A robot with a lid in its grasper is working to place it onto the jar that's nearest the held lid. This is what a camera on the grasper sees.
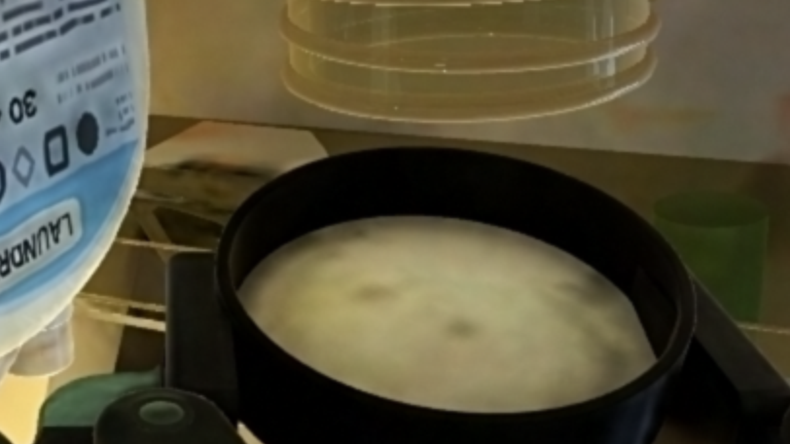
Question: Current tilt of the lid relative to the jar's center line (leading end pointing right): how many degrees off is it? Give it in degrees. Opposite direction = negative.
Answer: 9
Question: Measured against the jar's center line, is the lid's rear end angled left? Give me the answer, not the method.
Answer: Yes
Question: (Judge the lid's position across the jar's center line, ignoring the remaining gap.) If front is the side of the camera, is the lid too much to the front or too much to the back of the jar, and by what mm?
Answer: Too much to the front, 27.3 mm.
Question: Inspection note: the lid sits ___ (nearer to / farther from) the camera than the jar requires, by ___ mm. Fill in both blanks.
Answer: Nearer to, 27.3 mm
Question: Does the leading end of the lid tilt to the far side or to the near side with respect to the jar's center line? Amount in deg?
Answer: Near side, 13°
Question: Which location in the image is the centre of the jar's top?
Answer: [464, 75]
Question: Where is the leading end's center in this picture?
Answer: [453, 265]
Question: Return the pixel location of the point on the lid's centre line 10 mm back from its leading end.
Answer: [439, 337]
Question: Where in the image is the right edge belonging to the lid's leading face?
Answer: [697, 291]
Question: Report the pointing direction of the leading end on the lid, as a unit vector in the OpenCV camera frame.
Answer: [0.03, -0.77, -0.63]
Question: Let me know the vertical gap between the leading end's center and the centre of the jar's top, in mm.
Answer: 13.6 mm
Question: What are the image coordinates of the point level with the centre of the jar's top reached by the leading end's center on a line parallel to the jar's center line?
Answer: [452, 143]
